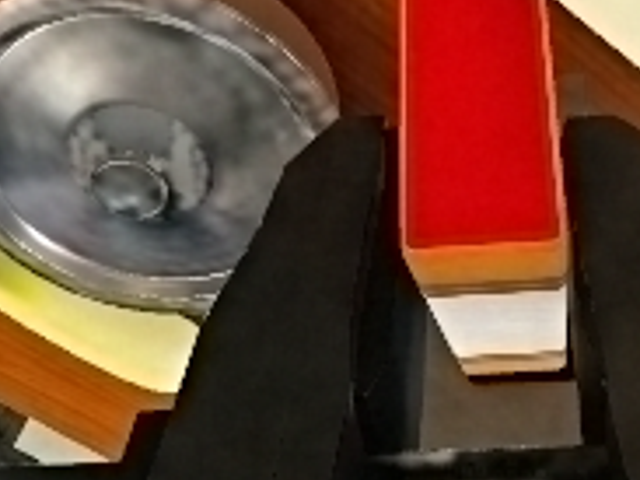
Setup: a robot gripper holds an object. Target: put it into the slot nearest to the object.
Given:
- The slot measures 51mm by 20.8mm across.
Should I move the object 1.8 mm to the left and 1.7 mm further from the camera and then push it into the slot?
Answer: Not yet. That move goes the wrong way. Shift the object 1.8 mm to the right and 1.7 mm further from the camera. Then push it straight in.
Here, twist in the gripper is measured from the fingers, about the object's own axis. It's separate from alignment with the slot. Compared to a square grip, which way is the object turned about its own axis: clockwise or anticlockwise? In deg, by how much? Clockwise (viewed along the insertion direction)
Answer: 1° anticlockwise
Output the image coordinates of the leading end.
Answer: [506, 234]
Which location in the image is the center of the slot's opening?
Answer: [517, 242]
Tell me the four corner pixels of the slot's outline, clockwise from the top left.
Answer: [463, 124], [561, 119], [581, 380], [467, 384]
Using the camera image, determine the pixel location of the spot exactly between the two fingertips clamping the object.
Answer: [490, 193]
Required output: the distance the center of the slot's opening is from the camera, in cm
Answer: 18.7 cm
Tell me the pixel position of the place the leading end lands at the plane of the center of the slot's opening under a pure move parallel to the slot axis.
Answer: [510, 253]
